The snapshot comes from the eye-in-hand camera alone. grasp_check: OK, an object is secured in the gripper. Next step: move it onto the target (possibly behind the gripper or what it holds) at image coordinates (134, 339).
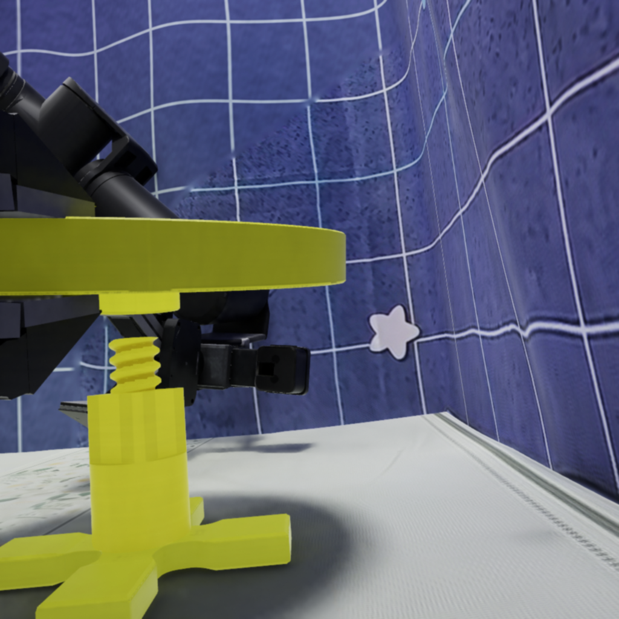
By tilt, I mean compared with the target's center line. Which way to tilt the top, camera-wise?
Away from the camera.

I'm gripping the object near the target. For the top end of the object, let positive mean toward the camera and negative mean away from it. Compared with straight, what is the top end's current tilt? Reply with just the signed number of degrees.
11.9

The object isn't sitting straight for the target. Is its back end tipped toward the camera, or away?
Toward
